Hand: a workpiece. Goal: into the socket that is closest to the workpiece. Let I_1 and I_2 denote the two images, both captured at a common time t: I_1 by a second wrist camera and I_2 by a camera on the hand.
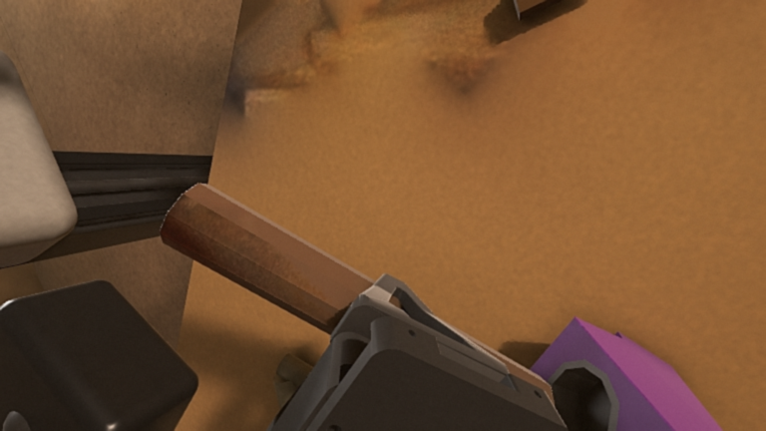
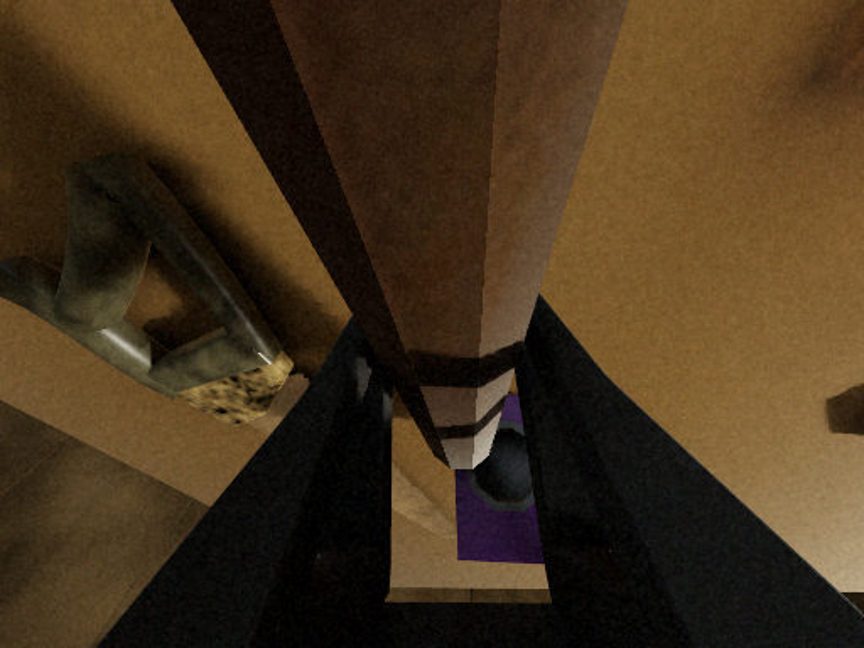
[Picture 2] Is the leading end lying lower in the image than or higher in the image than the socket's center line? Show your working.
Leading end at [460, 435], socket at [504, 463]
Gap along the axis ≈ 4.8 mm
Pushed straight in, it lands at [460, 436]
Its miss has a component of 27.1 px up in the image
Scale that way ≈ 1.95 px/mm
Offset = 27.1 / 1.95 = 13.9 mm
Answer: higher

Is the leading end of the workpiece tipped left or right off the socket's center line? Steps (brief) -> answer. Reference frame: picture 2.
Leading end at [460, 435]
50 mm back along its center line: [457, 407]
If it were straight, that would be at [449, 423]
The difference has a component of 7.6 px right
At about 2.41 px/mm, that's 7.6 / 2.41 = 3.2 mm
Its back end leans asin(3.2 / 50) = 4° that way, so its leading end points left
Answer: left

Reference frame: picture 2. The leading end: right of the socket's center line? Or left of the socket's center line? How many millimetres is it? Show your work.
Leading end at [460, 435], socket at [504, 463]
Gap along the axis ≈ 4.8 mm
Pushed straight in, it lands at [460, 436]
Its miss has a component of 41.9 px left
Scale that way ≈ 1.8 px/mm
Offset = 41.9 / 1.8 = 23.3 mm
Answer: left, 23.3 mm

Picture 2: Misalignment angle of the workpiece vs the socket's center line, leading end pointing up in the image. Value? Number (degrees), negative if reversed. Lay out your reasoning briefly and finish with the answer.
Leading end at [460, 435]
50 mm back along its center line: [457, 407]
If it were straight, that would be at [449, 423]
The difference has a component of 16.1 px up in the image
At about 2.51 px/mm, that's 16.1 / 2.51 = 6.4 mm
Its back end leans asin(6.4 / 50) = 7° that way, so its leading end points down in the image
Answer: -7
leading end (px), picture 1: [531, 407]
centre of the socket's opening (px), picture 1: [577, 404]
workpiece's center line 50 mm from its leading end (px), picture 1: [458, 366]
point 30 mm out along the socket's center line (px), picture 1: [531, 386]
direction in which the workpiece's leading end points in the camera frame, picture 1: [0.85, 0.51, 0.10]
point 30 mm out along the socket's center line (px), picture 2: [508, 462]
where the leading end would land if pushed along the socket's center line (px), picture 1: [537, 409]
